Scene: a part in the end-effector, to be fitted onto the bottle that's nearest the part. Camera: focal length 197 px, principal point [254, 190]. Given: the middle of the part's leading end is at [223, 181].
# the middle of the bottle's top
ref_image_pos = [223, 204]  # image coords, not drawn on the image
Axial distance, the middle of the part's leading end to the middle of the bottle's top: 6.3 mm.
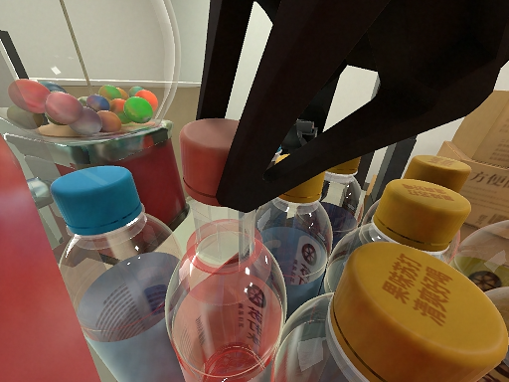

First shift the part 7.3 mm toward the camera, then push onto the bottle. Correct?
Not yet. Tilt the part's tail end 4° left and 9° away from the camera, pivoting on its leading end. Then make that move, and push it straight on.
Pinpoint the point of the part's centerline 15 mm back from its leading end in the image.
[224, 146]
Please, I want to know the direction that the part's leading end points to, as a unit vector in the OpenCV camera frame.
[-0.12, 0.79, 0.60]
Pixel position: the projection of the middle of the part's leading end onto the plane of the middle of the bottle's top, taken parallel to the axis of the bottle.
[223, 195]
